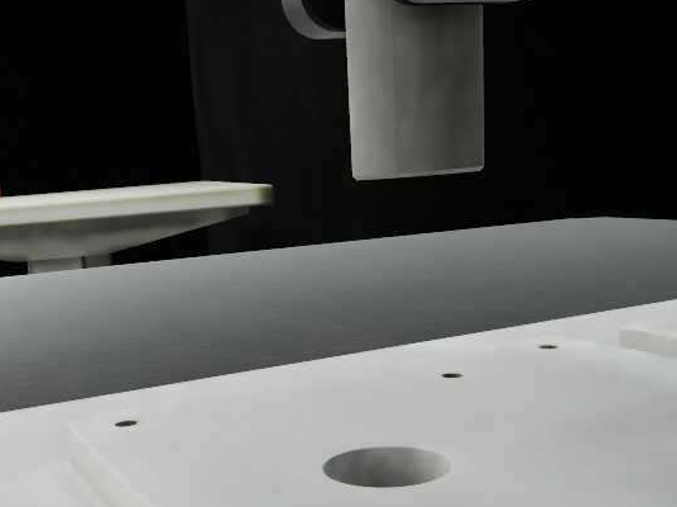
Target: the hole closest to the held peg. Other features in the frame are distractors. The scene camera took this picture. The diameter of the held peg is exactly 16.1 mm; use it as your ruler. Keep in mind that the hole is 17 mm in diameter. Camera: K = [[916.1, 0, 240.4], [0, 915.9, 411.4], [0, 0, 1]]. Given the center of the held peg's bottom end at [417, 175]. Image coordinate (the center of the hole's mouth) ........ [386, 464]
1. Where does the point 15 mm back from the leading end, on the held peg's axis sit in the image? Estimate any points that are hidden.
[414, 47]
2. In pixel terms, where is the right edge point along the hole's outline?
[452, 463]
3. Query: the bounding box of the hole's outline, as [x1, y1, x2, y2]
[324, 445, 451, 486]
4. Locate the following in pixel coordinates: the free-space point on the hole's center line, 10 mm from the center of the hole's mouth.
[384, 393]
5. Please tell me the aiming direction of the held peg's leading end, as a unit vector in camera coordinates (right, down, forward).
[0.08, 0.97, 0.25]
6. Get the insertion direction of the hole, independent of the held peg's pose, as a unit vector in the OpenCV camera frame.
[0.08, 0.96, 0.26]
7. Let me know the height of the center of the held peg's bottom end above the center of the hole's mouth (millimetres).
37.9 mm
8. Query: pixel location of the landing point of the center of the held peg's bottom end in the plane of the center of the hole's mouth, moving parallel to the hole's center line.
[425, 464]
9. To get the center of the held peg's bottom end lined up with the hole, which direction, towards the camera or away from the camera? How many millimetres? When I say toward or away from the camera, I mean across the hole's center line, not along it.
Away, 0.2 mm
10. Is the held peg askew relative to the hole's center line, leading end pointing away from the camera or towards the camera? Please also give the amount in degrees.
Towards, 0.4 deg
